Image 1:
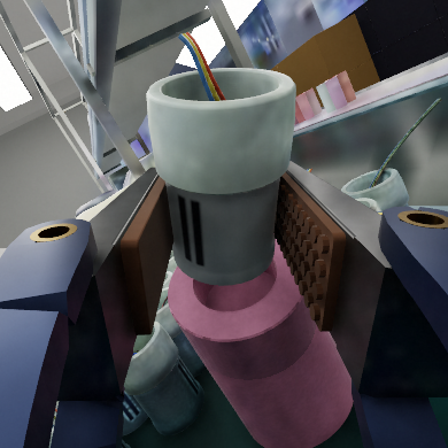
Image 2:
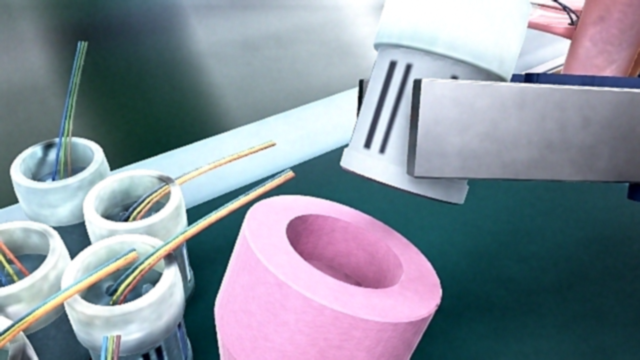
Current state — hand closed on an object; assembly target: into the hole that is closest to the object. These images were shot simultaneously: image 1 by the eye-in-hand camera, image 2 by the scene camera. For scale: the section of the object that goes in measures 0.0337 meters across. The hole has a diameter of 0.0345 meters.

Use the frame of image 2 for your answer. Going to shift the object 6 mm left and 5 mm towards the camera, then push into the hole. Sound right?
No. Tilt the object's back end 7° right and 14° towards the camera, pivoting on its leading end. Then make that move, and slide it straight in.
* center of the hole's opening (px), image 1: [233, 274]
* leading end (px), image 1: [222, 248]
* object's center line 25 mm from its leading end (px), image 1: [221, 184]
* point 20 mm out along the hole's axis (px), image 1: [219, 238]
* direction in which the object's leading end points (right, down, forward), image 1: [0.06, 0.79, 0.61]
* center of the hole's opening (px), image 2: [345, 248]
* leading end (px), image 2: [400, 184]
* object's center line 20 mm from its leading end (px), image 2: [423, 112]
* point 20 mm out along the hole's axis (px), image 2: [373, 185]
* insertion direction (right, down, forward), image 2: [-0.35, 0.86, 0.36]
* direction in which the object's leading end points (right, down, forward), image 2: [-0.29, 0.95, 0.11]
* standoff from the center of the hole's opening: 22 mm
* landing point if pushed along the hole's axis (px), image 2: [369, 251]
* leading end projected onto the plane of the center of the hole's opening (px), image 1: [238, 288]
